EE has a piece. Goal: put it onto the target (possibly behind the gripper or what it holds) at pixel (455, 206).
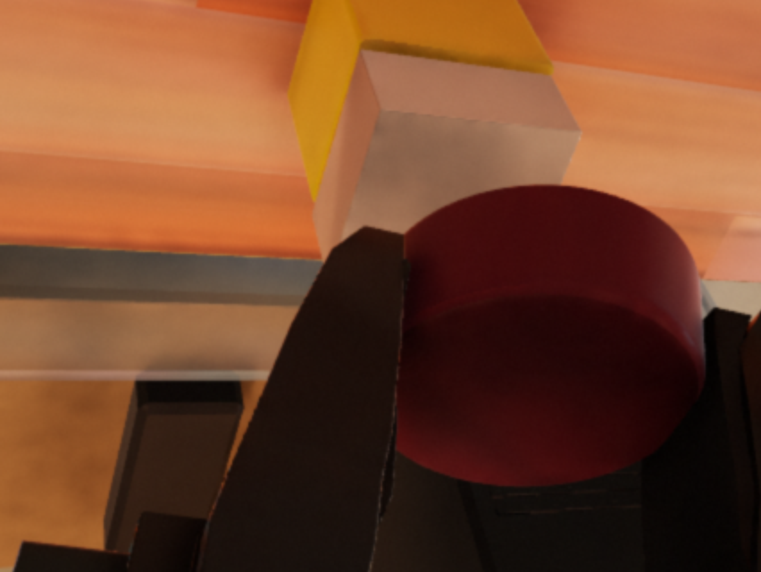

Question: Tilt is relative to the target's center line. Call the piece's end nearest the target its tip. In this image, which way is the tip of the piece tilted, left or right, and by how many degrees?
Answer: Right, 17 degrees

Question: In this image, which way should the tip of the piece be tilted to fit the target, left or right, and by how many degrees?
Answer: Left, 17 degrees

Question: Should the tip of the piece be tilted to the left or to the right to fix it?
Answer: The tip should be tilted to the left.

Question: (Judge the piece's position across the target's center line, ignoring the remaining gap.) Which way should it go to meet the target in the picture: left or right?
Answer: Left

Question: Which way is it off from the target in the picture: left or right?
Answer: Right

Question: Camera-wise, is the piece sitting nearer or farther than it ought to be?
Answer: farther

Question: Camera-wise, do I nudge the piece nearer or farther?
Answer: nearer
